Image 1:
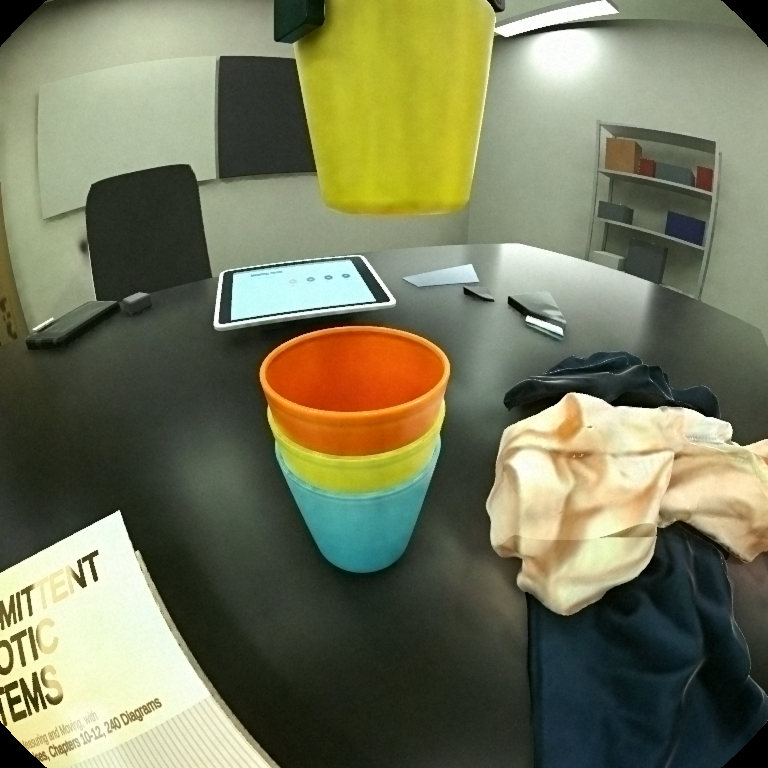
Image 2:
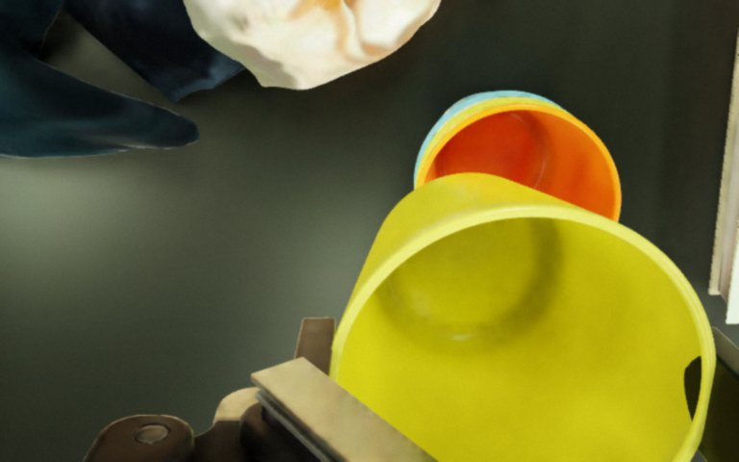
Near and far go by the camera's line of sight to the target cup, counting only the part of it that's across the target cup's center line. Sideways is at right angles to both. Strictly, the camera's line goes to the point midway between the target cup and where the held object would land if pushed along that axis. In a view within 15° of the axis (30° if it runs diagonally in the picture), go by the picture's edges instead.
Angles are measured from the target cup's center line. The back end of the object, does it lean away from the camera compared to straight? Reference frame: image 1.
No
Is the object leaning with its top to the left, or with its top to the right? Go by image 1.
Top to the left
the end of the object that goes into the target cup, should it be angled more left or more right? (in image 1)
left
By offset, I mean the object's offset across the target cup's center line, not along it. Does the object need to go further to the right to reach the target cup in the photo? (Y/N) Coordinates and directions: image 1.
N
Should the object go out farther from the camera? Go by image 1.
No
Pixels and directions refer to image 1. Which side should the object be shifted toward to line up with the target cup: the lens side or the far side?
the lens side
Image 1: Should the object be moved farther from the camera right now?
No
